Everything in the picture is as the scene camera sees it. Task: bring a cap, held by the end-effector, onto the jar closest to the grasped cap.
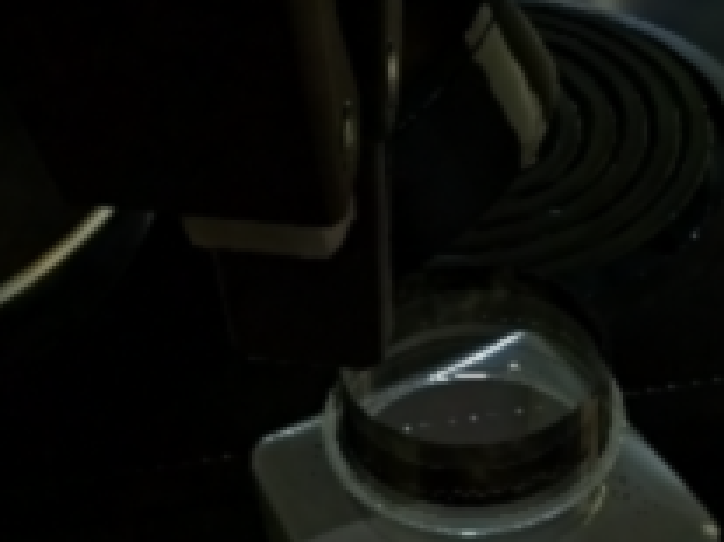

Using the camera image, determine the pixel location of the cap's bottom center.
(389, 175)
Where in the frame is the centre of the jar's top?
(470, 349)
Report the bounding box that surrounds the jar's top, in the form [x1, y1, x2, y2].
[330, 260, 613, 452]
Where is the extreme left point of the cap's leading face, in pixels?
(241, 261)
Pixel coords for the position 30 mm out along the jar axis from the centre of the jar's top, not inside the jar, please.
(466, 196)
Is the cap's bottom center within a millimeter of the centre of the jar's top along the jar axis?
No
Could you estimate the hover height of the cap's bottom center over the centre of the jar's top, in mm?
35.5
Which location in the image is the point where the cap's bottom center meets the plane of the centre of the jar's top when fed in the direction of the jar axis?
(405, 360)
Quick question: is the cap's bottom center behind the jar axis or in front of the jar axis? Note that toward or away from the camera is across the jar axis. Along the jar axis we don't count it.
In front
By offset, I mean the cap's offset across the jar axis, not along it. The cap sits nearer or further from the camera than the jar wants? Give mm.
Nearer, 1.8 mm.
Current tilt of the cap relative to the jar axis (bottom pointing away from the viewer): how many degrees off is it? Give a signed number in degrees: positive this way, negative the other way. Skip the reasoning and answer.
-3
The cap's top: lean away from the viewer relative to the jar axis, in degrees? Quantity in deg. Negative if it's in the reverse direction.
3
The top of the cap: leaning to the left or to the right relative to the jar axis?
Left
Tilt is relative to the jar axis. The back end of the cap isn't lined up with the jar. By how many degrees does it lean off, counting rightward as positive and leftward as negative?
-27°
